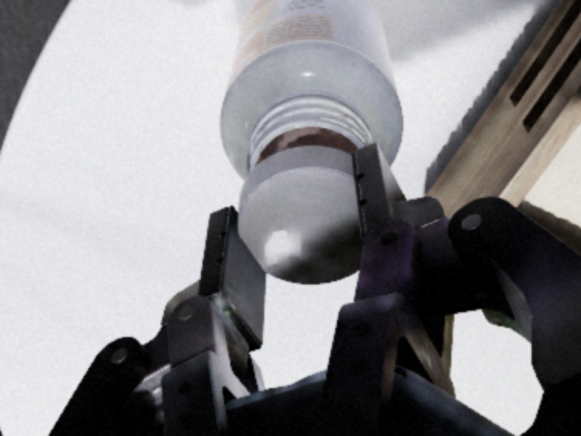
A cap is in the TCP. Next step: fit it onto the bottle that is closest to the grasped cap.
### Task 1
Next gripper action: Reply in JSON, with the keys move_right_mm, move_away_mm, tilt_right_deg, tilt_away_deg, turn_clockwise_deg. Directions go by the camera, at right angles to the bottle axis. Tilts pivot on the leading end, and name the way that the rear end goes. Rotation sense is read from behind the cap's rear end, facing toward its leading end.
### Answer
{"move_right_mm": 0.0, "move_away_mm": -7.5, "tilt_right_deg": -1, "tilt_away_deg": -1, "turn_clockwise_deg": 0}
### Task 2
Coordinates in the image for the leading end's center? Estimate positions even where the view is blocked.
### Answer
(311, 206)
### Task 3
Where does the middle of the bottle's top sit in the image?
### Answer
(311, 176)
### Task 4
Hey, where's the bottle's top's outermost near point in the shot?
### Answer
(311, 120)
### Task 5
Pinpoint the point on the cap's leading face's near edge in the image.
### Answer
(311, 144)
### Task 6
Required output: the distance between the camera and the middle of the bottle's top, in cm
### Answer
21.6 cm
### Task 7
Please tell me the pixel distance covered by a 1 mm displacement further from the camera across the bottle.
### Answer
3.1
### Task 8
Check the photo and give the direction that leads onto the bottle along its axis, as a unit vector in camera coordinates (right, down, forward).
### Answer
[0.03, -0.49, 0.87]
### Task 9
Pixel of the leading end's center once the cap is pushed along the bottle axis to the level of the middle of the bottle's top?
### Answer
(311, 199)
